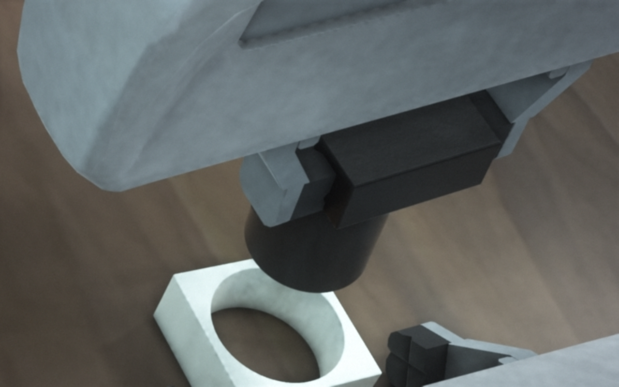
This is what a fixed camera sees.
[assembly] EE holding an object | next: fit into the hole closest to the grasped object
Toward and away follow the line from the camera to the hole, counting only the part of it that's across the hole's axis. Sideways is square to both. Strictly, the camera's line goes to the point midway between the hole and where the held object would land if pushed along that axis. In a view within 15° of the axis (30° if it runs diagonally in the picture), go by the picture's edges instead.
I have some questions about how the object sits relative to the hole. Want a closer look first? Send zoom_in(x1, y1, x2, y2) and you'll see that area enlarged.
zoom_in(80, 17, 450, 387)
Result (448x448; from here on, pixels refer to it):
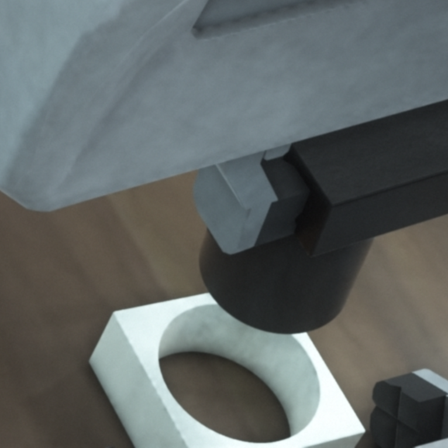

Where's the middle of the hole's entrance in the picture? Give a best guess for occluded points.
[240, 371]

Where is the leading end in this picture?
[274, 271]

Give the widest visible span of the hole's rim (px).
172 px

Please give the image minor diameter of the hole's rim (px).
124 px

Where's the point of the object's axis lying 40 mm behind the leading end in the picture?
[318, 160]

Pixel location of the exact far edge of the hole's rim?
[270, 318]

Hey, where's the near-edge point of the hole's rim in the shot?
[207, 427]

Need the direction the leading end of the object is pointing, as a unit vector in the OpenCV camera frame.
[-0.24, 0.62, 0.75]

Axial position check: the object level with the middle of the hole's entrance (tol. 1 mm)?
no

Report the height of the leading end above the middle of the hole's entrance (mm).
30.5 mm

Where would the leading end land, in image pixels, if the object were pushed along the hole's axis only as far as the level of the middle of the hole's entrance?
[228, 351]

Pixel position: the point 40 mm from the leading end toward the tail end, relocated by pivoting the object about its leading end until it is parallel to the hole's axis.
[340, 156]

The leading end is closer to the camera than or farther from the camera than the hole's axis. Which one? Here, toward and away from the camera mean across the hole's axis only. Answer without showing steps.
farther

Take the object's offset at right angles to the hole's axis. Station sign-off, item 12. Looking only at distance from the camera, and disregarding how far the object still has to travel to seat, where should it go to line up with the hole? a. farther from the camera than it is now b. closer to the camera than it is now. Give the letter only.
b

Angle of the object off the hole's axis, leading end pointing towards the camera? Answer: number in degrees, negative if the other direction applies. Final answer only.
-7

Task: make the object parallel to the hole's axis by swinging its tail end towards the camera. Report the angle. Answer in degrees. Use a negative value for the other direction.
-7

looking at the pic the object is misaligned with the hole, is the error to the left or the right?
to the left

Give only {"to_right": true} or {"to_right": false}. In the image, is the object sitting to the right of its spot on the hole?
{"to_right": false}

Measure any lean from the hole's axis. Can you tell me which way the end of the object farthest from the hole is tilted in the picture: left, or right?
Left

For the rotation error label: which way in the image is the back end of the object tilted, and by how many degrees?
Left, 5°
